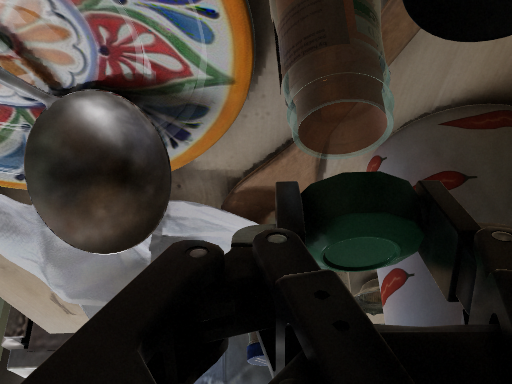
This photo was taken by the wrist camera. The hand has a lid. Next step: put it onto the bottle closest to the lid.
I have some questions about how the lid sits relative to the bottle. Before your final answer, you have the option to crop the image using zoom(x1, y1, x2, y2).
zoom(220, 20, 510, 310)
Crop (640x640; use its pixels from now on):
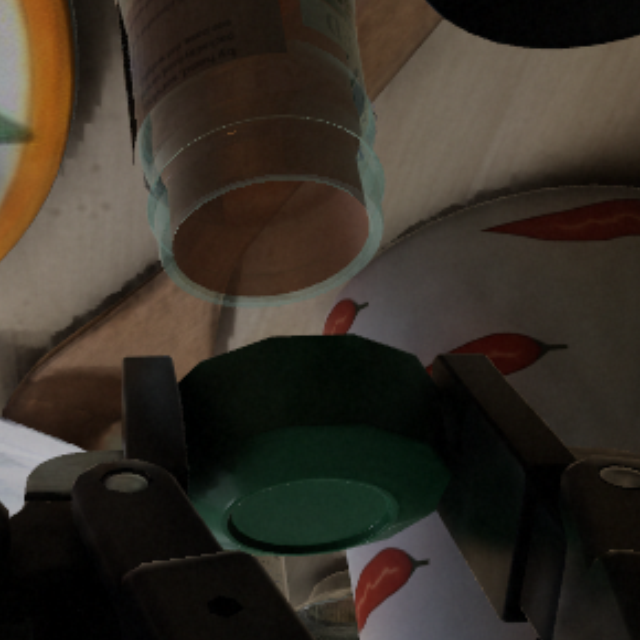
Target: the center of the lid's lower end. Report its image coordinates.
(295, 412)
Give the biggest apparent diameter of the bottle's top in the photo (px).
229 px
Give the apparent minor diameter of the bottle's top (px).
134 px
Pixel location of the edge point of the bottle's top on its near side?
(260, 173)
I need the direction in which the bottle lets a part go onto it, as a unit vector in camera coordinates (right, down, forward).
[-0.03, -0.86, 0.51]
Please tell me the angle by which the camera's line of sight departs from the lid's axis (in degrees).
59°
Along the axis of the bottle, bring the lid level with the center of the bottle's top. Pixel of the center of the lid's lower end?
(274, 268)
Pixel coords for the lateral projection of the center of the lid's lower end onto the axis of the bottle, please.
(291, 393)
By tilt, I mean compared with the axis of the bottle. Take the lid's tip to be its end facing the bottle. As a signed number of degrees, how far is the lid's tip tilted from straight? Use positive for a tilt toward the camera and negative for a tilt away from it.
-3°
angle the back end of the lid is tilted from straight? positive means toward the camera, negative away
+3°
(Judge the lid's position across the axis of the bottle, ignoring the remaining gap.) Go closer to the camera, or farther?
Closer.
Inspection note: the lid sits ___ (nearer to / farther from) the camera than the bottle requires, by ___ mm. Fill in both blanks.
Farther from, 6.0 mm
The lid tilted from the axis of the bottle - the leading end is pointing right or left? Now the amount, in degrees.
Right, 1°
